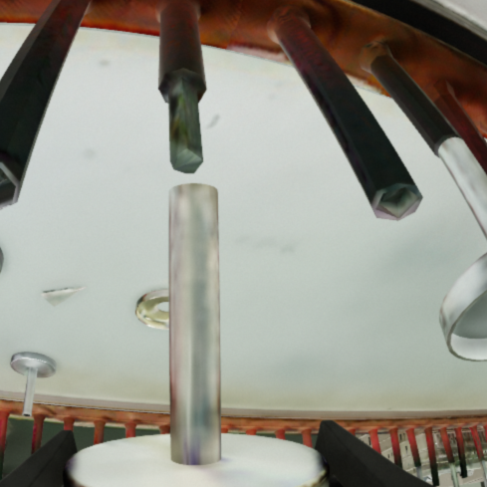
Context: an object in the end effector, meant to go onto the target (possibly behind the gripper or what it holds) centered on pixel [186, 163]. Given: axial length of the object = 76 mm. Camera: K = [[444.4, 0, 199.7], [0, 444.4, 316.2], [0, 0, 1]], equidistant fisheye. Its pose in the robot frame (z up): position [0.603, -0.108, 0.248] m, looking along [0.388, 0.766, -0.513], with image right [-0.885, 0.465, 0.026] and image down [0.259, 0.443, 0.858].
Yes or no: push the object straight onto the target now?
No. Swing the object's back end 27.8° to the near side, pivoting on its leading end. Shift the object 1.7 mm left and 0.8 mm to the near side. Then guide it straight on.
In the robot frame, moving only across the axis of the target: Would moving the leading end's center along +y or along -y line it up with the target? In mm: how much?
1.5 mm -y
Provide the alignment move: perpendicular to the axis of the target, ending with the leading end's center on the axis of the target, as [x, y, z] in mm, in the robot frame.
[1.1, -1.5, 0.0]
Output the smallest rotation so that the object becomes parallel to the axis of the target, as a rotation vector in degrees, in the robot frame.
[24, -14, 0]
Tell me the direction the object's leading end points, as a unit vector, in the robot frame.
[-0.23, -0.41, -0.88]
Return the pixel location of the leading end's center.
(193, 191)
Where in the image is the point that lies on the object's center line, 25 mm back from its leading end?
(194, 289)
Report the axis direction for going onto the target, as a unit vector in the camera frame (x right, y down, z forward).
[-0.03, -0.86, 0.51]
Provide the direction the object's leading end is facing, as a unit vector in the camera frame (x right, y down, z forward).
[-0.01, -1.00, 0.05]
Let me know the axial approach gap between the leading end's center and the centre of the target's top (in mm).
10.2
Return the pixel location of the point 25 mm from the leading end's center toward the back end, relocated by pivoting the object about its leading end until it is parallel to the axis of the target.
(195, 270)
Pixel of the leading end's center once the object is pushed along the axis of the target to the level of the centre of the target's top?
(192, 166)
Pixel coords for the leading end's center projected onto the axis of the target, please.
(186, 189)
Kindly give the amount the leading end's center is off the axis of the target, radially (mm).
1.9
